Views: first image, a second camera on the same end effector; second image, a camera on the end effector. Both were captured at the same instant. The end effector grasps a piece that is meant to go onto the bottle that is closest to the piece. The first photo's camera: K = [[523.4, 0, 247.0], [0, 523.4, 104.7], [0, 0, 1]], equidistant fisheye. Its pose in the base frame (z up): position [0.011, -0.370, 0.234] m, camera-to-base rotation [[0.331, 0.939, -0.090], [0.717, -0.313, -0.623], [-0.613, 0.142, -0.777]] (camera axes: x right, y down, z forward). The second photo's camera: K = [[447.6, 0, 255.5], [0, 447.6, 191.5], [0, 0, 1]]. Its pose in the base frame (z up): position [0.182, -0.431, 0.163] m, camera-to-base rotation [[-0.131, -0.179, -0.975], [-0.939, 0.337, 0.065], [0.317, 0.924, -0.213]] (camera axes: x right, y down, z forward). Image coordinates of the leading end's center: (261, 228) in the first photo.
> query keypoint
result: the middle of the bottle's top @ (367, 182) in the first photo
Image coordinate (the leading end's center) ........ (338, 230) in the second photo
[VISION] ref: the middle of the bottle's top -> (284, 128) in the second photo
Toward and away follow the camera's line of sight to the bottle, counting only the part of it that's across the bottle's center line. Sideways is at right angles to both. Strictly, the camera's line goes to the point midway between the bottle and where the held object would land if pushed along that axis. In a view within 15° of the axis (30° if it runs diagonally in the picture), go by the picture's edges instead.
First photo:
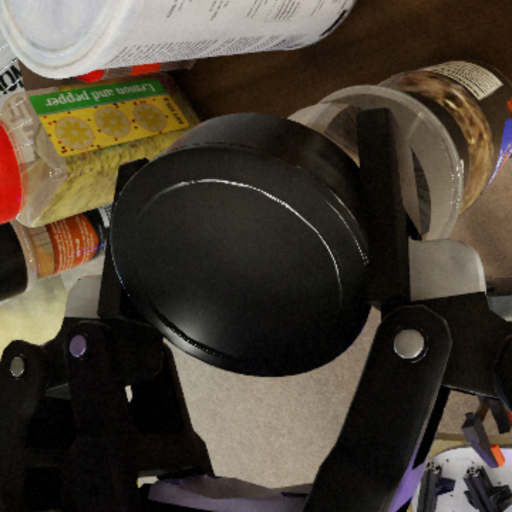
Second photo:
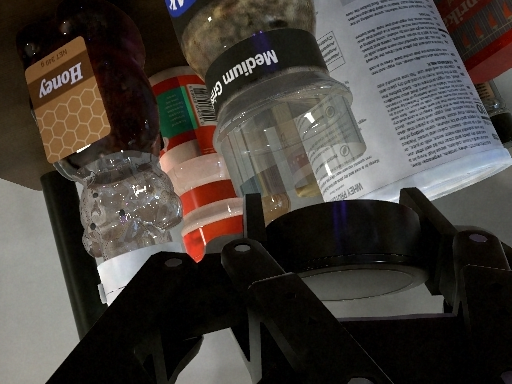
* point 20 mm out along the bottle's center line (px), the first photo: (331, 204)
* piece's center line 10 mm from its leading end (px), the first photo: (246, 253)
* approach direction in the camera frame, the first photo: [0.61, -0.14, 0.78]
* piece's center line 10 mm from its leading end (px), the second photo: (342, 258)
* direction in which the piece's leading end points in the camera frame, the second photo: [-0.04, -0.90, 0.43]
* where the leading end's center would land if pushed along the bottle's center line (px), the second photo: (299, 125)
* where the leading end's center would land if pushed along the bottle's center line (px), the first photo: (348, 180)
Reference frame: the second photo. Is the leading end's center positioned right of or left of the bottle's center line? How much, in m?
0.0053 m right
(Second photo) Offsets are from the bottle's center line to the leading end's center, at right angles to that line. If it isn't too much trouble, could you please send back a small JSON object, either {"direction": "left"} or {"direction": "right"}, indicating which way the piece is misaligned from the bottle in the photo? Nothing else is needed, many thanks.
{"direction": "right"}
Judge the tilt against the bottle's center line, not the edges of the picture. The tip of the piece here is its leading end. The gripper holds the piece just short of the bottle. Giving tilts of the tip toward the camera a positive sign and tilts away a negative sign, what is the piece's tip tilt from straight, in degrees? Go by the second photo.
-16°
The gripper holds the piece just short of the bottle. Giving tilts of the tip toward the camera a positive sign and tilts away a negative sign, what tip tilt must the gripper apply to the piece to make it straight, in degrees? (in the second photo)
+16°
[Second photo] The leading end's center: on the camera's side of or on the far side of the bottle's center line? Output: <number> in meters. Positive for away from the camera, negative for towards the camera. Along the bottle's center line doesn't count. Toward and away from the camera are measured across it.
+0.0023
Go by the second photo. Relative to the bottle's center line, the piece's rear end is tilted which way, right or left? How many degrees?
13 degrees left
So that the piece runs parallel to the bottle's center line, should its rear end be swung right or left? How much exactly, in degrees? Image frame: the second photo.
13 degrees right
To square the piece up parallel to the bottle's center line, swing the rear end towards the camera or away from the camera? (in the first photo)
away
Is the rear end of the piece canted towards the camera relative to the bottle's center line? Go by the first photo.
yes
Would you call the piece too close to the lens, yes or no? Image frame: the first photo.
No
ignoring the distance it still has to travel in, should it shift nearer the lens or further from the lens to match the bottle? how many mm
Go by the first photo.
nearer the lens, 4.8 mm
